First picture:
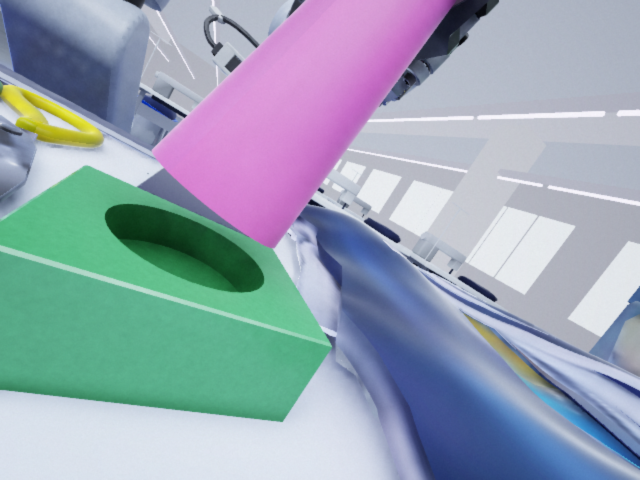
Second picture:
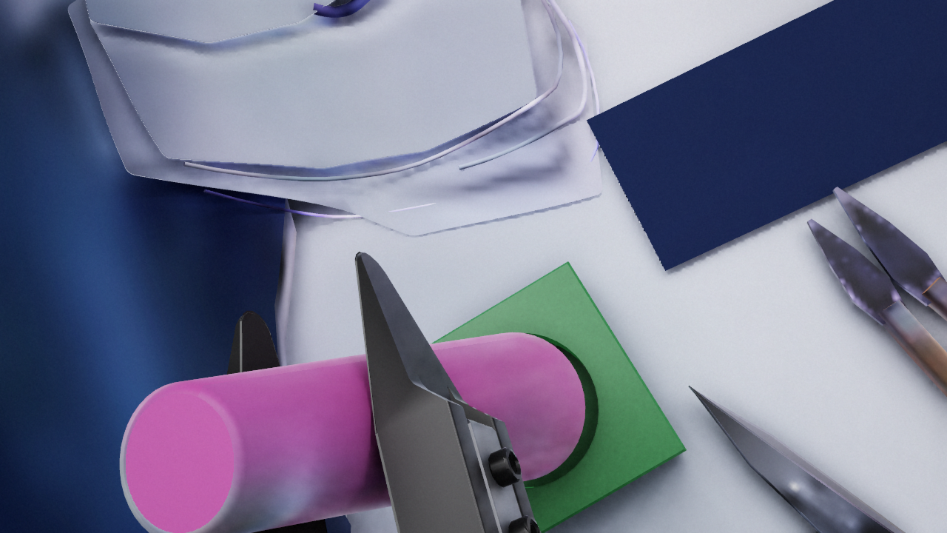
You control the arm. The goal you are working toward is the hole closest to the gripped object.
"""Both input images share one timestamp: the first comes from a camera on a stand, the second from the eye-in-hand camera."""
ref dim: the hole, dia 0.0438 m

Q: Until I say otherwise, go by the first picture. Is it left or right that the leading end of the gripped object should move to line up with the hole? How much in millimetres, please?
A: left, 0.1 mm
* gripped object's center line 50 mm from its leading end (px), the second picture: (438, 419)
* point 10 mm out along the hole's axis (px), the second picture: (515, 406)
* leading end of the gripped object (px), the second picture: (513, 405)
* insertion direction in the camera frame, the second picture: [0.21, 0.24, 0.95]
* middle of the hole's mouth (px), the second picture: (521, 408)
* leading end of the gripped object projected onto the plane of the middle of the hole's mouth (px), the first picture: (194, 245)
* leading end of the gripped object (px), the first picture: (219, 201)

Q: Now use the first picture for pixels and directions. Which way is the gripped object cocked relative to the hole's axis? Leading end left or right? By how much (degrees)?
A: left, 11°

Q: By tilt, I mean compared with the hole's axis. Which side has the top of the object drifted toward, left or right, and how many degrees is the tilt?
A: Right, 11°
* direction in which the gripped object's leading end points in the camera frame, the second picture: [0.36, 0.11, 0.93]
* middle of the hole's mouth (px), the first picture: (194, 245)

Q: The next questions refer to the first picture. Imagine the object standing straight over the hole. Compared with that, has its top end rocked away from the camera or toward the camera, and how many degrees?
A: Away from the camera, 4 degrees.

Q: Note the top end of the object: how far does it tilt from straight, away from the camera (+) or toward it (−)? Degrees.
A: 4°
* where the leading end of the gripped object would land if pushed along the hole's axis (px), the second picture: (521, 409)
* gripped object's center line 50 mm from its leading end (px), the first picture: (339, 60)
